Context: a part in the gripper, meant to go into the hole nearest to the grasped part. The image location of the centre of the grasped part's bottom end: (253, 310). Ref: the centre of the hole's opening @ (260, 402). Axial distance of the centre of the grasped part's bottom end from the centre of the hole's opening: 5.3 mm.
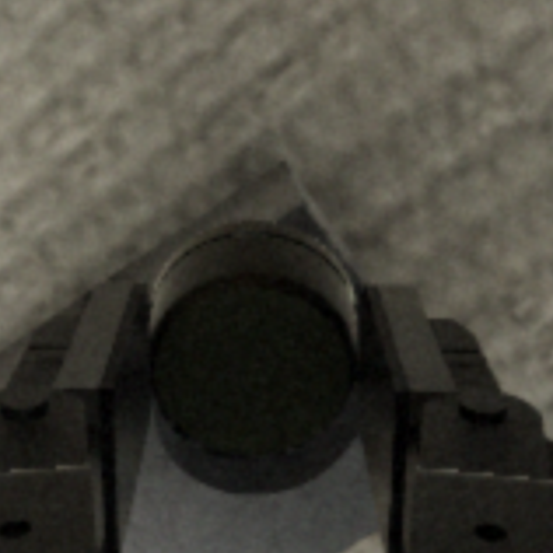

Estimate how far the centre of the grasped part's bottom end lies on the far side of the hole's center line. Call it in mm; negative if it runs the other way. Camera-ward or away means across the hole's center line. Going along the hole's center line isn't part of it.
-19
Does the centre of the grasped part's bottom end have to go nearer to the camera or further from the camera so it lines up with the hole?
Further
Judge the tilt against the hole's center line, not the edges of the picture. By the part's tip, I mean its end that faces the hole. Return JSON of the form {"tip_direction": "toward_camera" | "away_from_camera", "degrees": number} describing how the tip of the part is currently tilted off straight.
{"tip_direction": "toward_camera", "degrees": 4}
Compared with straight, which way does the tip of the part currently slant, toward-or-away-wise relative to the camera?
Toward the camera
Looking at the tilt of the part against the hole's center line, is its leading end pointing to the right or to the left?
Right
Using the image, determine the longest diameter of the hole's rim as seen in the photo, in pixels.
215 px
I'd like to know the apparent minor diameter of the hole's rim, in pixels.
189 px
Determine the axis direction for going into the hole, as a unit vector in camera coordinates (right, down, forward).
[-0.11, -0.34, 0.93]
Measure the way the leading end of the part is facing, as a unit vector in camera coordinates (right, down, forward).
[0.01, -0.43, 0.90]
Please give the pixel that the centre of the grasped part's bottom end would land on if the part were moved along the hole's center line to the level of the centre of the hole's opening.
(250, 297)
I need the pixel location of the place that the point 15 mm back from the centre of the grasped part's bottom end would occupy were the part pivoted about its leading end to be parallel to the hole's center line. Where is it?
(264, 352)
